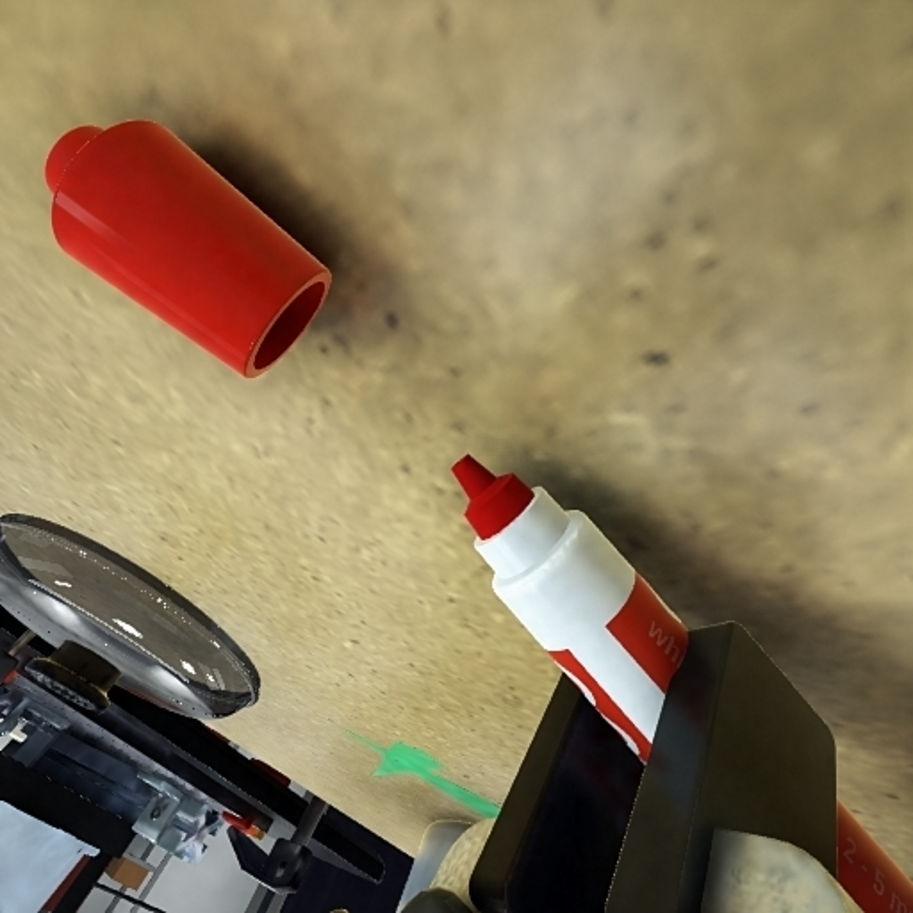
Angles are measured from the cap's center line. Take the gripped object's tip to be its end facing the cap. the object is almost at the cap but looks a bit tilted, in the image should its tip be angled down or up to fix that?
its tip should be angled down.

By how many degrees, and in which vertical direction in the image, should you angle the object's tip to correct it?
11° down

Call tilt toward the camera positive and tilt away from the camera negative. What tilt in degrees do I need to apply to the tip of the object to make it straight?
+7°

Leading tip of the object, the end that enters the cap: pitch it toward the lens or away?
Toward the lens

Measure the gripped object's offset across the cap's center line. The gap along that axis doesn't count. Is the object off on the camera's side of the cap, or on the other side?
the other side
